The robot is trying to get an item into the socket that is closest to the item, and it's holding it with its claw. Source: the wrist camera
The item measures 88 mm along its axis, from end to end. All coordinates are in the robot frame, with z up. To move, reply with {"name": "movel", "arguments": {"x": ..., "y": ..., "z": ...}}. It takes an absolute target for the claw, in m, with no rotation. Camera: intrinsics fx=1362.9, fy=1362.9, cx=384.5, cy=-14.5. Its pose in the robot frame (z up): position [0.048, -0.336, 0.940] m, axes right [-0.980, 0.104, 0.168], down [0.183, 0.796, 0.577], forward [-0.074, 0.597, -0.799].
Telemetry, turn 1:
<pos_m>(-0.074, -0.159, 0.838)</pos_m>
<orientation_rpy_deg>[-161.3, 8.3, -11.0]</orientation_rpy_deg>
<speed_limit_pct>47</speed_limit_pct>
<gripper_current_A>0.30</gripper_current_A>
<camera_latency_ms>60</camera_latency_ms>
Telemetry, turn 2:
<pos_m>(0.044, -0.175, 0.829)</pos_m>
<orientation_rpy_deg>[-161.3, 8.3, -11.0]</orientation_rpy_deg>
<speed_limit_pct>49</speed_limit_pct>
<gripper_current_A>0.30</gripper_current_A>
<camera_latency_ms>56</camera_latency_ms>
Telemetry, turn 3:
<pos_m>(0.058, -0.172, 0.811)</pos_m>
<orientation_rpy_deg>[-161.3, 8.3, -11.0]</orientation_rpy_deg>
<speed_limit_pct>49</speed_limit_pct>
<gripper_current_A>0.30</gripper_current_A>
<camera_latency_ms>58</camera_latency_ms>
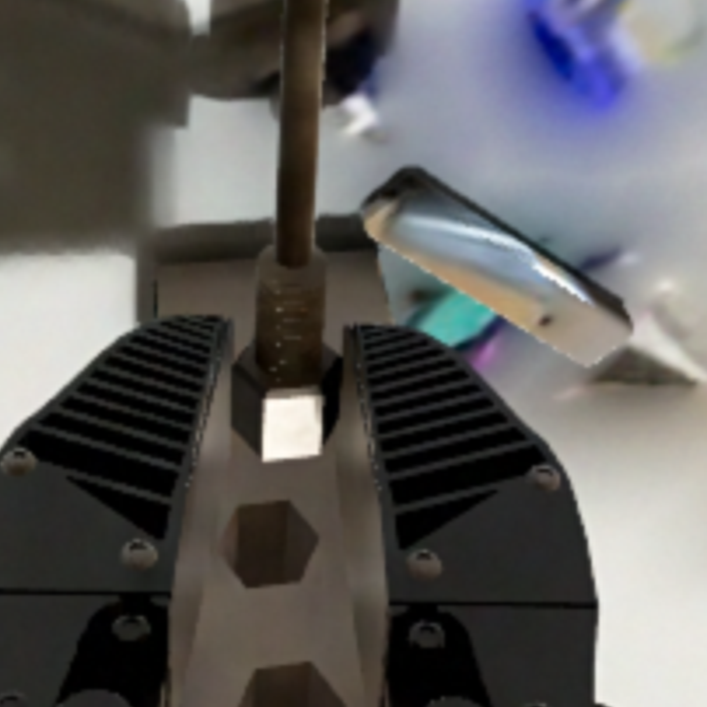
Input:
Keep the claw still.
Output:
{"name": "movel", "arguments": {"x": 0.058, "y": -0.172, "z": 0.811}}
